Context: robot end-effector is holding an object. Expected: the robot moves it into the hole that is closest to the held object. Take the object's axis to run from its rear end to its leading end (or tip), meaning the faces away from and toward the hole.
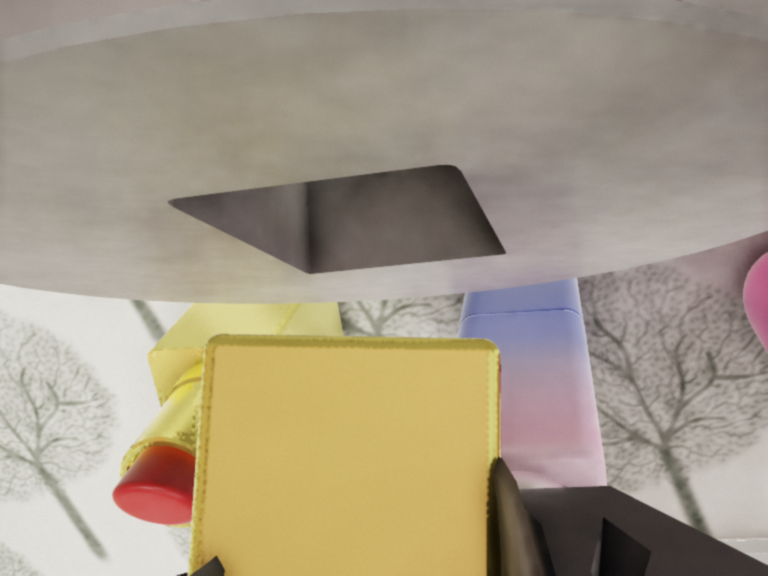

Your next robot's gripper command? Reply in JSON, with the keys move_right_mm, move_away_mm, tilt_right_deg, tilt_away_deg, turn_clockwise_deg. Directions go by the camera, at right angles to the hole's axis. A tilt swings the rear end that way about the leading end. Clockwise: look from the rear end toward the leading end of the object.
{"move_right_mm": 0.7, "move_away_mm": 0.0, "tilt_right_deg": 5, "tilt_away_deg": 3, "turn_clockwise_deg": -12}
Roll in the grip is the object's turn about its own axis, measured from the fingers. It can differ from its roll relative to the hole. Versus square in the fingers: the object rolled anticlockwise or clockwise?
Anticlockwise
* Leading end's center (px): [363, 364]
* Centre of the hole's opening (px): [364, 232]
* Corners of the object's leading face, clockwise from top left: [201, 328], [501, 334], [470, 388], [275, 384]
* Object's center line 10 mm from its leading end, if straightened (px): [370, 478]
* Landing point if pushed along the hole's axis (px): [356, 232]
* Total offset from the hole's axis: 1 mm
